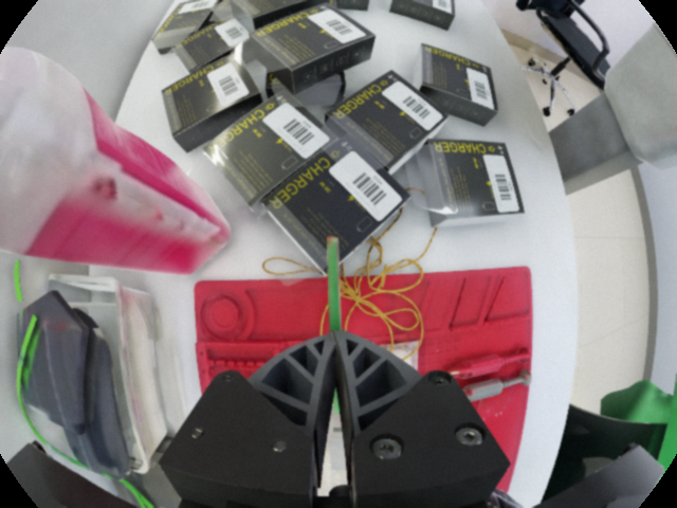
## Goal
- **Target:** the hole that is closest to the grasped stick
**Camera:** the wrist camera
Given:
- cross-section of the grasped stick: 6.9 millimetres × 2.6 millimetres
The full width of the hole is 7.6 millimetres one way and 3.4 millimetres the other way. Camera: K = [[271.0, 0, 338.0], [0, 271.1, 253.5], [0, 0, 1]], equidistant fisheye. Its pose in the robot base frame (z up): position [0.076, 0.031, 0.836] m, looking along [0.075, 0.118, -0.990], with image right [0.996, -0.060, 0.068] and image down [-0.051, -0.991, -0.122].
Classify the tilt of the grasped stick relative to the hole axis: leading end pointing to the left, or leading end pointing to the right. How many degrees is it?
Right, 0.4°
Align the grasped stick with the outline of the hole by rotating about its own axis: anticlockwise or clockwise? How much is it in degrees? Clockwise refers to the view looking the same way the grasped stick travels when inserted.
Hard to tell from this view: probably between 6.0° clockwise and 22.0° anticlockwise. A closer look or another angle would help.
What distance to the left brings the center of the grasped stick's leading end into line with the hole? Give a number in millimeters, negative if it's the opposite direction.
-0.1
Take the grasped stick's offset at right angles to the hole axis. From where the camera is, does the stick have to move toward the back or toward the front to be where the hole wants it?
front
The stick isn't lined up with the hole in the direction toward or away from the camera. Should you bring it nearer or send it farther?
Nearer
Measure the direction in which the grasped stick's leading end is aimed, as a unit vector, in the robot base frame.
[0.01, -0.80, -0.60]
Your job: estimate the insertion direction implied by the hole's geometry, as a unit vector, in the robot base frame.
[0.00, -0.85, -0.53]
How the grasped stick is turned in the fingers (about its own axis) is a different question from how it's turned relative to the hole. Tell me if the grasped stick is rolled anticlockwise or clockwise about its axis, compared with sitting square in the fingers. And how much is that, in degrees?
Hard to tell from this view: probably between 23.0° clockwise and 5.0° anticlockwise. A closer look or another angle would help.
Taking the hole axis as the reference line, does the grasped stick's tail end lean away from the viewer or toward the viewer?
Toward
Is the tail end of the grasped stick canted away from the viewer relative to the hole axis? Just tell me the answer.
No
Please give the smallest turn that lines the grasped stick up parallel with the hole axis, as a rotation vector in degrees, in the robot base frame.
[-5, 0, -1]
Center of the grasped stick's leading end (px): (338, 413)
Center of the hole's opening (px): (339, 429)
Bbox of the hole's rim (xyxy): [333, 427, 345, 432]
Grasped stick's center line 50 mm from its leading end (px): (336, 370)
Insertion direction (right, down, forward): [0.02, 0.91, 0.42]
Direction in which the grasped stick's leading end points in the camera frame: [0.02, 0.86, 0.50]
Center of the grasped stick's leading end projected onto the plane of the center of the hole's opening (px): (338, 418)
